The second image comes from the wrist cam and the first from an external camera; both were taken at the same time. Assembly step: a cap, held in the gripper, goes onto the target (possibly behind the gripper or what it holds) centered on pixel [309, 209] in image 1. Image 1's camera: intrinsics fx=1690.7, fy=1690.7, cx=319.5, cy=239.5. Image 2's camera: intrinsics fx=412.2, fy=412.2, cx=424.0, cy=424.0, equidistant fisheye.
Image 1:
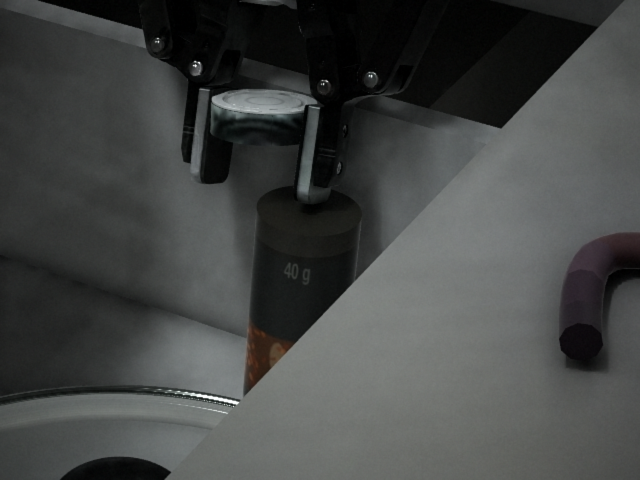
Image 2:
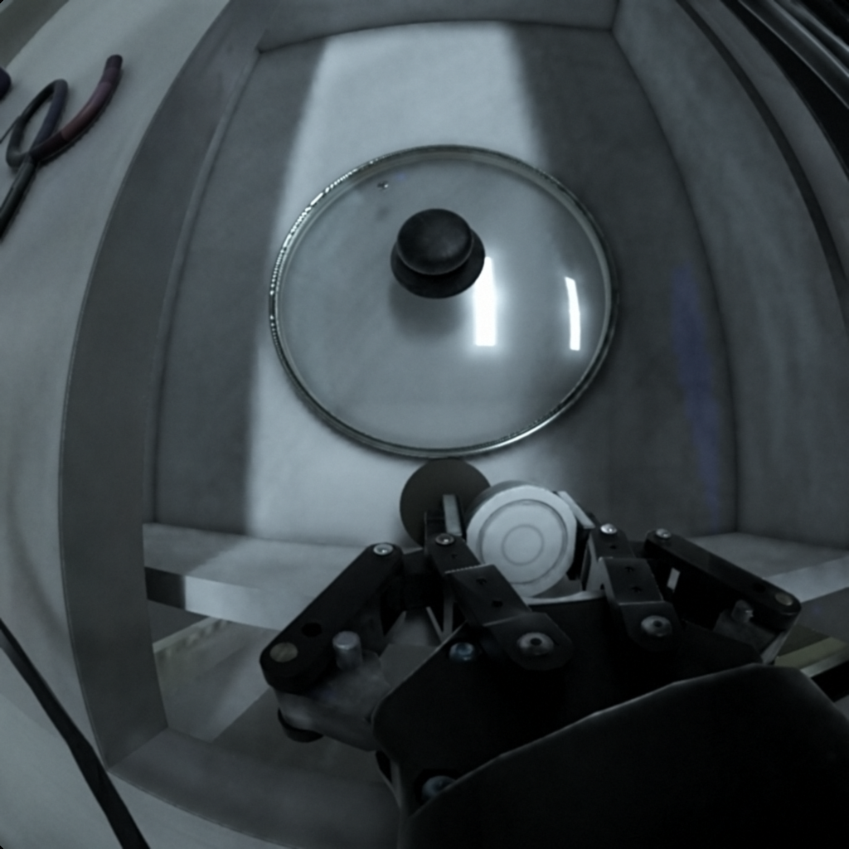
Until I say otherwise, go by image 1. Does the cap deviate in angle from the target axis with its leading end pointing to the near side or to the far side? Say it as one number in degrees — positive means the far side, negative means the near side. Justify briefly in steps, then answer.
If it were straight, the cap would be seen about 64° from end-on
It's seen about 77° from end-on
Its tail end leans 77 - 64 = 13° to the far side, so its leading end points to the near side
So: -13
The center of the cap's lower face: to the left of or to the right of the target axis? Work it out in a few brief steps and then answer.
Leading end at (263, 133), target at (309, 209)
Gap along the axis ≈ 21.6 mm
Pushed straight on, it lands at (259, 183)
Its miss has a component of 51.7 px left
Scale that way ≈ 2.61 px/mm
Offset = 51.7 / 2.61 = 19.8 mm
So: Left
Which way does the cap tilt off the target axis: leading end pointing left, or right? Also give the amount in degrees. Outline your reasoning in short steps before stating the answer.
Leading end at (263, 133)
10 mm back along its center line: (264, 107)
If it were straight, that would be at (265, 109)
The difference has a component of 1.0 px left
At about 2.63 px/mm, that's 1.0 / 2.63 = 0.4 mm
Its tail end leans asin(0.4 / 10) = 2° that way, so its leading end points right
So: Right, 2 degrees
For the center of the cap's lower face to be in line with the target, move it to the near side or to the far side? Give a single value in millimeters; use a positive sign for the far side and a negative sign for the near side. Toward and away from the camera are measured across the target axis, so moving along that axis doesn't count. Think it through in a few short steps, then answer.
Leading end at (263, 133), target at (309, 209)
Gap along the axis ≈ 21.6 mm
Pushed straight on, it lands at (259, 183)
Its miss has a component of 22.3 px to the far side
Scale that way ≈ 1.23 px/mm
Offset = 22.3 / 1.23 = 18.1 mm
So: -18.1
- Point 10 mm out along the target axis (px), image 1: (311, 186)
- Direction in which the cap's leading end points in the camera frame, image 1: [-0.05, 0.96, 0.29]
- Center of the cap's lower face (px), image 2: (514, 533)
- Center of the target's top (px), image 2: (447, 507)
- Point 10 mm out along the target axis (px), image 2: (446, 508)
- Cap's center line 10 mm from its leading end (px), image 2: (521, 542)
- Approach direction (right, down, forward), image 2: [0.11, 0.13, 0.99]
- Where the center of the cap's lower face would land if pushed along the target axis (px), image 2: (508, 526)
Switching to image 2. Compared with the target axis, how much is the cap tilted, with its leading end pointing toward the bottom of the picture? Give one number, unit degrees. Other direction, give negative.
-11
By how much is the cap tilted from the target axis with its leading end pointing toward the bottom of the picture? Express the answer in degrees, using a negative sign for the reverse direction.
-11
